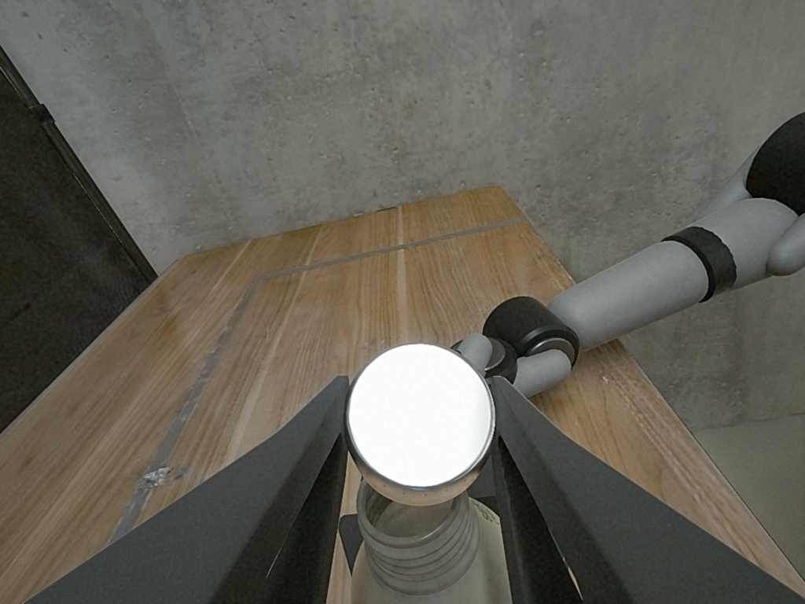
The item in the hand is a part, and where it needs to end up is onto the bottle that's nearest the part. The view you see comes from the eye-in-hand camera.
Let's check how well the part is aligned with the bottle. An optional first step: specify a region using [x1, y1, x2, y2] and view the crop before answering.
[250, 274, 580, 604]
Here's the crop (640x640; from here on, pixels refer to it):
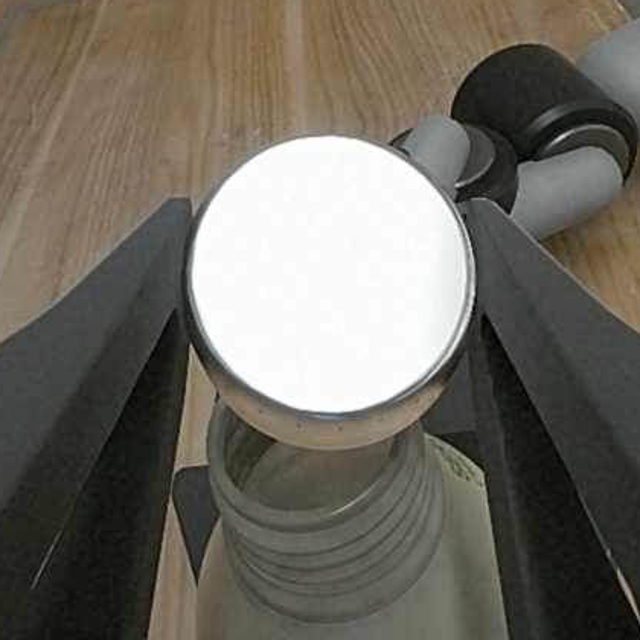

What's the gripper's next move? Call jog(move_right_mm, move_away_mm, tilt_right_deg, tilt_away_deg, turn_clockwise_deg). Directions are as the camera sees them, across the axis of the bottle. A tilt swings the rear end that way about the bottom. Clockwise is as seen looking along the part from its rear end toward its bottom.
jog(-8.5, 2.7, -4, 29, 0)

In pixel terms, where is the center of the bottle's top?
(305, 419)

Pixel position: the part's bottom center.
(327, 301)

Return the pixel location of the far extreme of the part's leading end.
(291, 180)

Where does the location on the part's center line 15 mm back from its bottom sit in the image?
(328, 267)

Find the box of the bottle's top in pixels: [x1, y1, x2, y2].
[203, 335, 409, 523]

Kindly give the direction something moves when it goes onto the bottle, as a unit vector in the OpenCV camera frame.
[0.22, 0.84, 0.50]

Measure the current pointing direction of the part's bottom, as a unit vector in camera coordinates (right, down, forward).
[0.03, 0.53, 0.85]

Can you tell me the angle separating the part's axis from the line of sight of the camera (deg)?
16 degrees

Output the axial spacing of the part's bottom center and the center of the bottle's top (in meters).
0.0258 m

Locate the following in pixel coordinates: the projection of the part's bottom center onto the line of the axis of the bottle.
(266, 307)

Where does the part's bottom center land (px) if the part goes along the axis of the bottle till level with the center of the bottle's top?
(361, 415)
